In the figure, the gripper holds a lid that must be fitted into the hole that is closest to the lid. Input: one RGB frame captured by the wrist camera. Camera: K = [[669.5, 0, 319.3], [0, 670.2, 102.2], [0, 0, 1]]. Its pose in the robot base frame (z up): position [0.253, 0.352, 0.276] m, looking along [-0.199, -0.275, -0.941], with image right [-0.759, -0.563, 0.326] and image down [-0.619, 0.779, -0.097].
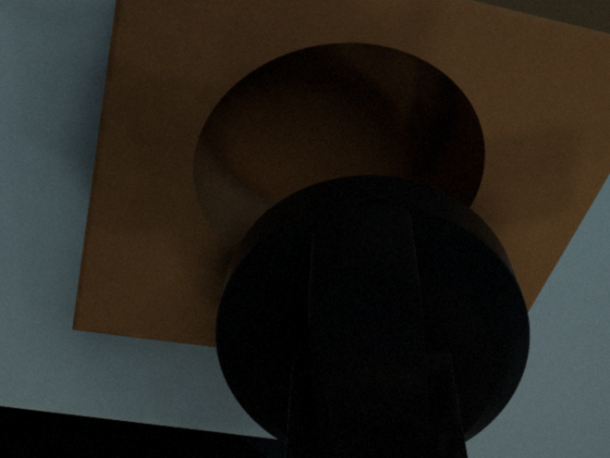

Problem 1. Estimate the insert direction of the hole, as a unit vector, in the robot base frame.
[0.20, -0.59, -0.79]
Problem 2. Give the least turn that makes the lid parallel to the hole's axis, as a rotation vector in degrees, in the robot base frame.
[-4, -10, 7]
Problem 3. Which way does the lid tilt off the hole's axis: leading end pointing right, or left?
right
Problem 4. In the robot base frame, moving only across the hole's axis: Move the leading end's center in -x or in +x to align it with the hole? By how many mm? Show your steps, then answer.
Move right ≈ -1.3 mm, along [-0.64, -0.69, 0.35]
Move away from the camera ≈ -29.4 mm, along [-0.75, 0.43, -0.51]
x: -1.3 × -0.64 + -29.4 × -0.75 = 22.9 mm
Answer: +x, 22.9 mm
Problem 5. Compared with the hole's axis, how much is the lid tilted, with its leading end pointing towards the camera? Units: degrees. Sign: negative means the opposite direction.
-12
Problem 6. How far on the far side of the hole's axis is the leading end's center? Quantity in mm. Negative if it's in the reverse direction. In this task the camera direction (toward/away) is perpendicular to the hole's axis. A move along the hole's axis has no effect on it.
29.4
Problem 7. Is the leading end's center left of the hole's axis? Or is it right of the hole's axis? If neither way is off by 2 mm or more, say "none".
none
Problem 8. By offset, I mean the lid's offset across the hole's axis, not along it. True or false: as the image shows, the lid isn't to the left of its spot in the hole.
True
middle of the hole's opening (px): x=340, y=175
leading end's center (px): x=369, y=306
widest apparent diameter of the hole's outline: 293 px
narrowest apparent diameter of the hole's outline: 236 px
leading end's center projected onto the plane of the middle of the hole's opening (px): x=360, y=256
